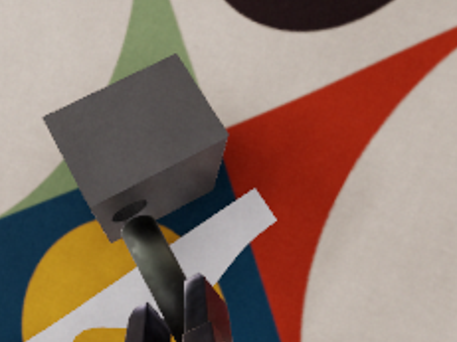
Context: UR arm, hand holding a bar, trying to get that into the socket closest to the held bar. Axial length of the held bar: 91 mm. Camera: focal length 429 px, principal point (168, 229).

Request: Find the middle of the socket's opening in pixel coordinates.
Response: (129, 211)
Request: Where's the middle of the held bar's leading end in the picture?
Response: (133, 218)
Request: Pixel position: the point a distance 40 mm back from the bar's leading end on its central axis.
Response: (179, 306)
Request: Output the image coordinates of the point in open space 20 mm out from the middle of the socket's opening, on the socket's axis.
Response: (152, 252)
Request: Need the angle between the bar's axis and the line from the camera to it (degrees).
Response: 75°
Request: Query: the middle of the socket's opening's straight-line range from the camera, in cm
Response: 17.9 cm
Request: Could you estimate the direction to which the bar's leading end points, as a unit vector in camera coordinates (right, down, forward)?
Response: [-0.47, -0.86, 0.20]
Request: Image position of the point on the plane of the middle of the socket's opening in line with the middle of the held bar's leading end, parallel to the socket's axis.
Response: (128, 210)
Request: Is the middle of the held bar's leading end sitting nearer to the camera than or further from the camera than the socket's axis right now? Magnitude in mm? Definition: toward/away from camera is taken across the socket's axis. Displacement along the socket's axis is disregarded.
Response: Hard to tell from this view: somewhere between 4 mm nearer and 8 mm further. I'd look again from closer, or from another side.
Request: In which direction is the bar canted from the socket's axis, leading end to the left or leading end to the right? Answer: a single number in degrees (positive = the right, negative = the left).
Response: 1
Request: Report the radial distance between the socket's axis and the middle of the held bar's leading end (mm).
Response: 2 mm
